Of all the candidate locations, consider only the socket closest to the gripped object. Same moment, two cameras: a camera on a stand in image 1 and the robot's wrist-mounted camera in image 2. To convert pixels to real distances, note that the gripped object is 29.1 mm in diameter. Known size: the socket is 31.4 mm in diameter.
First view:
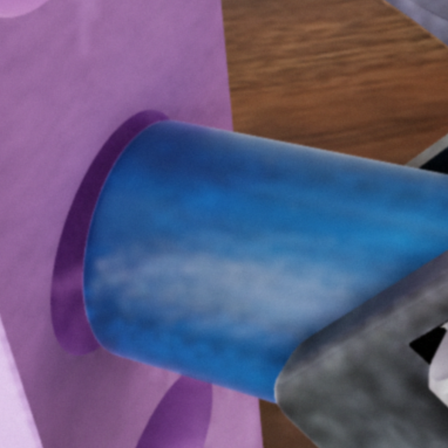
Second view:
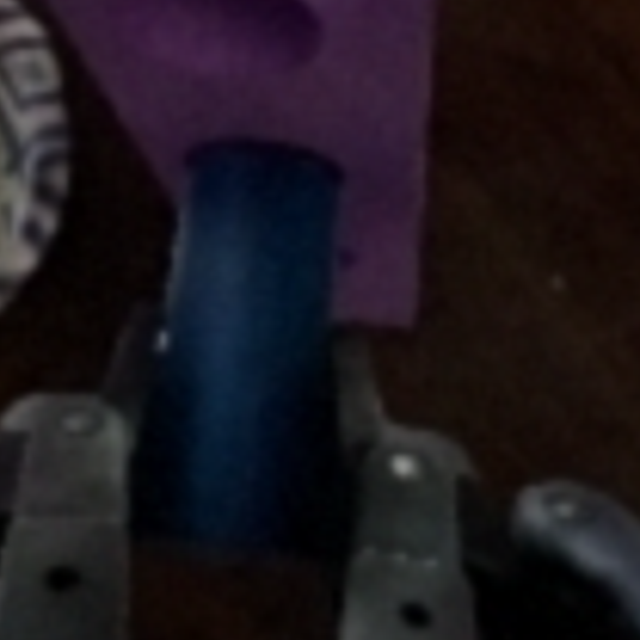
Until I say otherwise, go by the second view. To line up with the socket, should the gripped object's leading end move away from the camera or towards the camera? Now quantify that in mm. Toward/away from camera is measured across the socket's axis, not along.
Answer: Away, 0.4 mm
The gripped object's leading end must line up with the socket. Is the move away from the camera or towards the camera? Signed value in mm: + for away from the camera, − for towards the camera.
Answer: 0.4
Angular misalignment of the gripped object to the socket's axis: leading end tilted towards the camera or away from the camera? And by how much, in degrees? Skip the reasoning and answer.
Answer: Away, 6.5 degrees
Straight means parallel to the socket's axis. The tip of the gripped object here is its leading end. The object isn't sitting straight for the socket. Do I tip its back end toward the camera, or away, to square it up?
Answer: Away
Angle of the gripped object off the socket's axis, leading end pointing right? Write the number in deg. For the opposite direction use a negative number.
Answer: -0.5
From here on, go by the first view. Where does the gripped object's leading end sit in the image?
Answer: (142, 236)
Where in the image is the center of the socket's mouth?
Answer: (119, 233)
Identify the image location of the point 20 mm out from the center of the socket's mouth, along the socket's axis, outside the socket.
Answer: (270, 287)
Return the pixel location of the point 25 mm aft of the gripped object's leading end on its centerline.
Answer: (338, 285)
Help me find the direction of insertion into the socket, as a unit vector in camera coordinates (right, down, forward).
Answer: [-0.85, -0.30, 0.43]
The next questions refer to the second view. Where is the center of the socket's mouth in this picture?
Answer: (264, 170)
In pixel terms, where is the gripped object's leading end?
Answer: (264, 184)
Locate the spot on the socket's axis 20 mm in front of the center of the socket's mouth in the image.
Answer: (250, 275)
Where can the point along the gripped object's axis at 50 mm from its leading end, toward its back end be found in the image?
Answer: (229, 479)
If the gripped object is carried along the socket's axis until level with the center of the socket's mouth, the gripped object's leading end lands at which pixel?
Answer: (266, 169)
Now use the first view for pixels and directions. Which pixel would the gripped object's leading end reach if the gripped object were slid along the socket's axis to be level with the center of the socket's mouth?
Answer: (120, 229)
